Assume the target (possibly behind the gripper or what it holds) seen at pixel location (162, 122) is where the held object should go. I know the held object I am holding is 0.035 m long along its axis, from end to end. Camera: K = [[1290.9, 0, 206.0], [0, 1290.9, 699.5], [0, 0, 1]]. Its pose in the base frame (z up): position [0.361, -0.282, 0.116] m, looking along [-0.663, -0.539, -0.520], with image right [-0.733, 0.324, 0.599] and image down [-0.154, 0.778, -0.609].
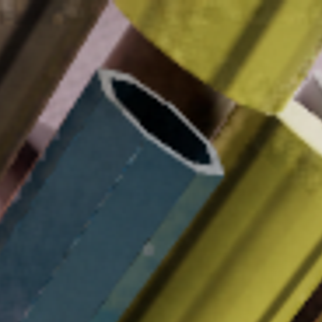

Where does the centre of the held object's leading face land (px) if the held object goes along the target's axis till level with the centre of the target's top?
(145, 117)
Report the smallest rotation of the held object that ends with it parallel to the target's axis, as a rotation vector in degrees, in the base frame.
[-2, -3, 0]
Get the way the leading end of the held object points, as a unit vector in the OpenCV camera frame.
[-0.55, 0.64, 0.53]
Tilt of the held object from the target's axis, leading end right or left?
Right
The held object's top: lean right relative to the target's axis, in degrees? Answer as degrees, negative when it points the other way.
-3
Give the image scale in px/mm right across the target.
10.2
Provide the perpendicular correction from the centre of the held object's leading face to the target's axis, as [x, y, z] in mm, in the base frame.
[-2.9, -1.6, 0.0]
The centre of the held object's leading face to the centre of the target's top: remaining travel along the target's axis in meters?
0.0082 m
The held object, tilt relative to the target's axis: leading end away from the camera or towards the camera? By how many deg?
0 degrees
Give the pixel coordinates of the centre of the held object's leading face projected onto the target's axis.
(210, 52)
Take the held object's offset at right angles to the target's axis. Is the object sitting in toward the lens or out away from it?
in
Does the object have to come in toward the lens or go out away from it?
out
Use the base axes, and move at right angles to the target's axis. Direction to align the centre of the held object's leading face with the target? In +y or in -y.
-y
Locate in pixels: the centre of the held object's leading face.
(193, 46)
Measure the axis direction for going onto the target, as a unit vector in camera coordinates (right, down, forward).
[-0.60, 0.61, 0.52]
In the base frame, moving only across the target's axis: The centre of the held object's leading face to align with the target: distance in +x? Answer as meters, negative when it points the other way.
-0.0029
